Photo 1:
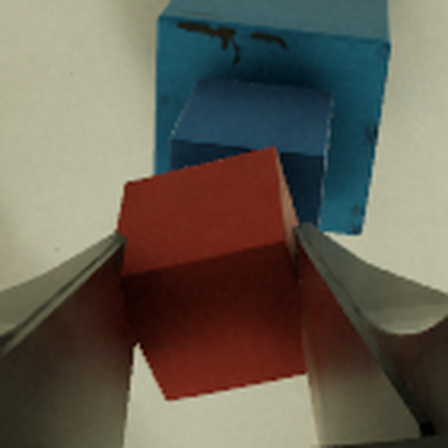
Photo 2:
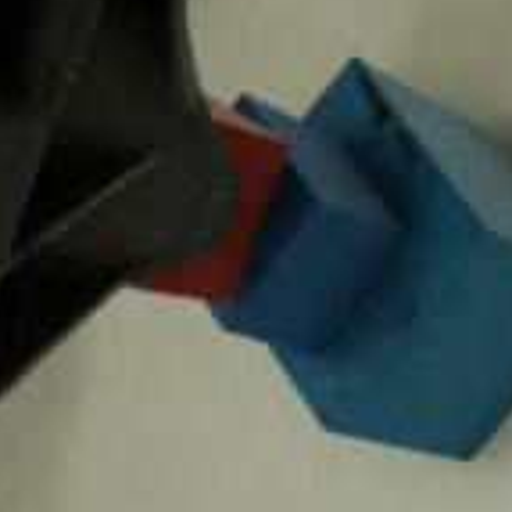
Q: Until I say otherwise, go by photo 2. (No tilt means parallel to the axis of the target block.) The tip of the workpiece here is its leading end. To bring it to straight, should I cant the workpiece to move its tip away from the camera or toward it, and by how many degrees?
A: Tip toward the camera, 9°

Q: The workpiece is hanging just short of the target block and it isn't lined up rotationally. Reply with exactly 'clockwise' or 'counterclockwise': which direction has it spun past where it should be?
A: counterclockwise

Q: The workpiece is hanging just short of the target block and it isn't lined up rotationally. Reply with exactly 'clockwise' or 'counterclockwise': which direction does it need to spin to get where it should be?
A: clockwise

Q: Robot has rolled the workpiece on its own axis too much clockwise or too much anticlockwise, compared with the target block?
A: anticlockwise

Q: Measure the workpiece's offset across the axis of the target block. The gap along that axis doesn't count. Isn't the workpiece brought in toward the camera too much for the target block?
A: No

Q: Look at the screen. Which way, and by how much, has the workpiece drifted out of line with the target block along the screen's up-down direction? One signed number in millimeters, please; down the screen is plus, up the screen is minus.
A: -1.3 mm

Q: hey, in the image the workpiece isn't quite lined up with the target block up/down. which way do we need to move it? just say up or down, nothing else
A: down

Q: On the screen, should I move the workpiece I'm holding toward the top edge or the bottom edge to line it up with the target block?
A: bottom

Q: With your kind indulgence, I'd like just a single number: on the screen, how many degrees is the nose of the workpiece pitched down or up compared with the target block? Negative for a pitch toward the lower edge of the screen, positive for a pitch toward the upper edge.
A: +5°

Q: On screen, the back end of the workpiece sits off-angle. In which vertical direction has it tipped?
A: Down

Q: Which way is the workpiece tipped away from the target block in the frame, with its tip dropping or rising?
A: rising
